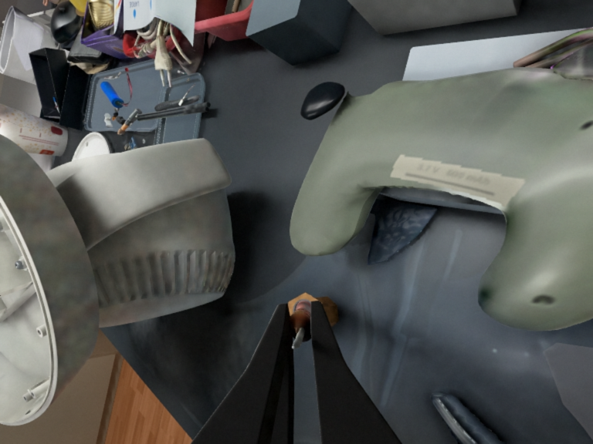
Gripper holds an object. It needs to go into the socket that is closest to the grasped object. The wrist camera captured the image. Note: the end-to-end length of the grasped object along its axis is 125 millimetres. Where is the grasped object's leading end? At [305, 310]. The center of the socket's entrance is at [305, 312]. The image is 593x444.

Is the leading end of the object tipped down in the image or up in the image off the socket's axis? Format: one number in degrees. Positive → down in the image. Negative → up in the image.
-8

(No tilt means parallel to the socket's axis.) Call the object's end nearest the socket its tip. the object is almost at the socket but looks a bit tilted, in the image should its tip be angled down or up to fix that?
its tip should be angled down.

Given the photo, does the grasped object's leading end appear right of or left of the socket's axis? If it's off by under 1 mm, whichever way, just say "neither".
neither

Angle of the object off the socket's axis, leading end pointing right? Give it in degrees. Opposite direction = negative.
1
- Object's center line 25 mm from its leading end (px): [304, 313]
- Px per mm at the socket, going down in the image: 1.6
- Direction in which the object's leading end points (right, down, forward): [0.04, 0.18, 0.98]

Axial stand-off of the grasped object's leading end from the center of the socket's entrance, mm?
Can't tell exactly from nearly end-on: roughly 11 to 36 mm. A side view would settle it.
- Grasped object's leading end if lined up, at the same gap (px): [305, 309]
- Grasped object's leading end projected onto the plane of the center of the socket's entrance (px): [305, 312]
